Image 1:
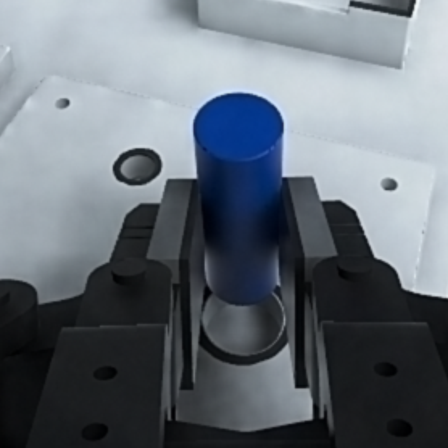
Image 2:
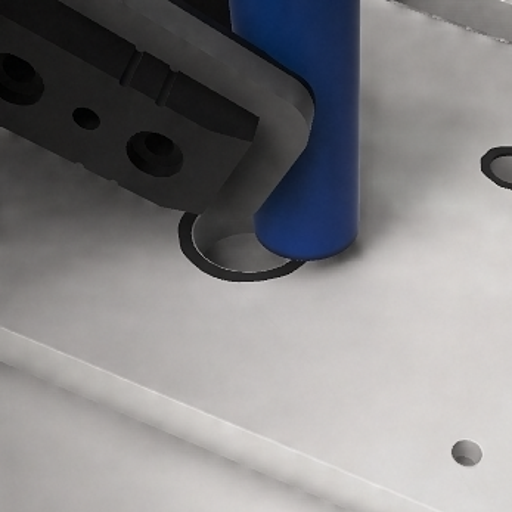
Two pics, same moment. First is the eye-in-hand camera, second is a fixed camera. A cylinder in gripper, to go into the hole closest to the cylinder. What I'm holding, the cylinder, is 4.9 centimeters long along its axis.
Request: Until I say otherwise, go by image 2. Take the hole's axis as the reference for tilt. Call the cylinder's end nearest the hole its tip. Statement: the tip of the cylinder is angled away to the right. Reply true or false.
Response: true
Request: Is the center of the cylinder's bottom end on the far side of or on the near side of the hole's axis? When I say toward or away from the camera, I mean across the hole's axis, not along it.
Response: near side
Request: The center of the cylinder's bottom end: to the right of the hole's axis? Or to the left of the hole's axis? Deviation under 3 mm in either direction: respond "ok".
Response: right
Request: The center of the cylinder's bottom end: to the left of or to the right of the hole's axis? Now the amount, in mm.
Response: right, 8.8 mm
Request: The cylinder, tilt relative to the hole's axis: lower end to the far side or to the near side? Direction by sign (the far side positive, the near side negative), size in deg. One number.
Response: -2
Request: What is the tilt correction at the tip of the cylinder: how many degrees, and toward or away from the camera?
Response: 2° away from the camera
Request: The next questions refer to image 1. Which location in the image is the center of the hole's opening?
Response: x=243, y=316
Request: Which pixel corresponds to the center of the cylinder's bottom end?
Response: x=242, y=273
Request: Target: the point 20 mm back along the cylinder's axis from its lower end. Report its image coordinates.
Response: x=240, y=219
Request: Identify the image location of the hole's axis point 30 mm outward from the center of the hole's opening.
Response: x=243, y=228
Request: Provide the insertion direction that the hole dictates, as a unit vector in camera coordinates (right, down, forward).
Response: [0.01, 0.78, 0.63]
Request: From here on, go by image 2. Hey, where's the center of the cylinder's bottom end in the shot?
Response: x=307, y=227
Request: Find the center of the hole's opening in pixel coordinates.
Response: x=249, y=232
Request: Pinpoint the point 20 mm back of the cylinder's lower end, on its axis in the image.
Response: x=301, y=118
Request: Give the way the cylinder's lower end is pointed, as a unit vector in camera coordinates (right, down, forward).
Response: [-0.10, 0.66, 0.75]
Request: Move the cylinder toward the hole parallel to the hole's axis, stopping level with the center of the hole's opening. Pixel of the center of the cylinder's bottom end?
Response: x=306, y=240
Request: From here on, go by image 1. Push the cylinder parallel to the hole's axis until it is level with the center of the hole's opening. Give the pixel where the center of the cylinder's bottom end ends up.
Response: x=242, y=280
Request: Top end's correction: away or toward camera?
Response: away
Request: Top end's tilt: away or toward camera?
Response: toward
